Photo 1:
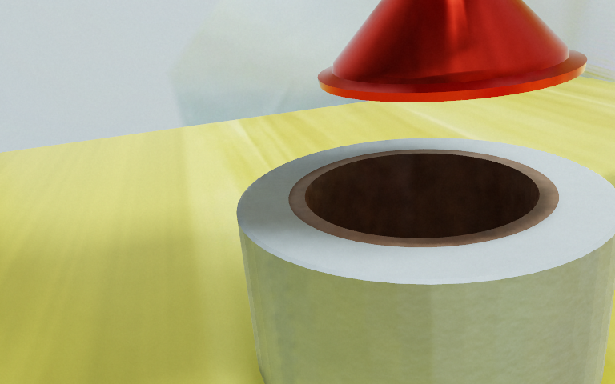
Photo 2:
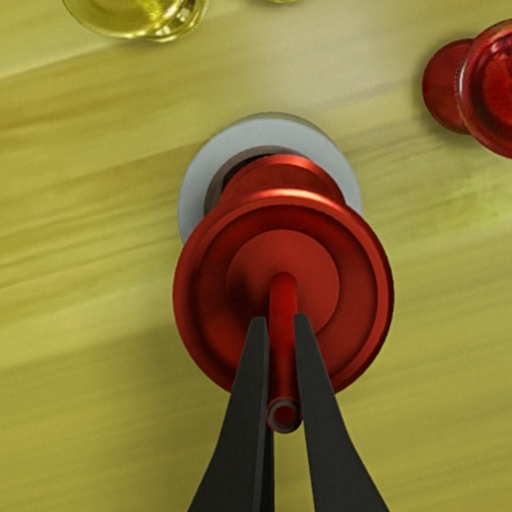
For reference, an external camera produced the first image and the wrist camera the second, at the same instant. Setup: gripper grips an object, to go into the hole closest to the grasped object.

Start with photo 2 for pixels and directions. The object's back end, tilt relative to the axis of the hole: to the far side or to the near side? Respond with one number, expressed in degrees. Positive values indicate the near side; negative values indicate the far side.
-1

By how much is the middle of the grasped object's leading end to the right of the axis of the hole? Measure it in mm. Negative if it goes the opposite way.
7.0

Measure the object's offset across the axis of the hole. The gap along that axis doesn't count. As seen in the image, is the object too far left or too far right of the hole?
Too far right

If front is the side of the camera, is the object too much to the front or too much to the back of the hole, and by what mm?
Too much to the front, 6.6 mm.

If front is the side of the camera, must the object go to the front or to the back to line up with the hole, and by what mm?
To the back, 6.6 mm.
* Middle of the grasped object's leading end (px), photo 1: (444, 71)
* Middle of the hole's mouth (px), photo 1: (417, 187)
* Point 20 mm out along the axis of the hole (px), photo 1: (416, 120)
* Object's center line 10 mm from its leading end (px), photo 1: (444, 31)
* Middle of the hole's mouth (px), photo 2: (269, 211)
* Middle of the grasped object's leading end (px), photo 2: (282, 219)
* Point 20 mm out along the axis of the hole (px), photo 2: (268, 223)
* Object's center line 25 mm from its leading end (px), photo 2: (282, 238)
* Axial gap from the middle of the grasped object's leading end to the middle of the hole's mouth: 34.1 mm
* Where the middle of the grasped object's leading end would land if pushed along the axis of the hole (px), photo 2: (282, 201)
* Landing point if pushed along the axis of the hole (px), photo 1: (443, 195)

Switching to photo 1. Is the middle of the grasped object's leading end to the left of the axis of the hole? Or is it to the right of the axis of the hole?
Right

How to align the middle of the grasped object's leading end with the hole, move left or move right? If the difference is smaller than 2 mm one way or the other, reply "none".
Left

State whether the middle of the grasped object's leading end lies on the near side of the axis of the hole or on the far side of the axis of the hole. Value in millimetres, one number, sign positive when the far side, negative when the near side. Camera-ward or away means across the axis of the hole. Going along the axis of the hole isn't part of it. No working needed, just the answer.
-6.3
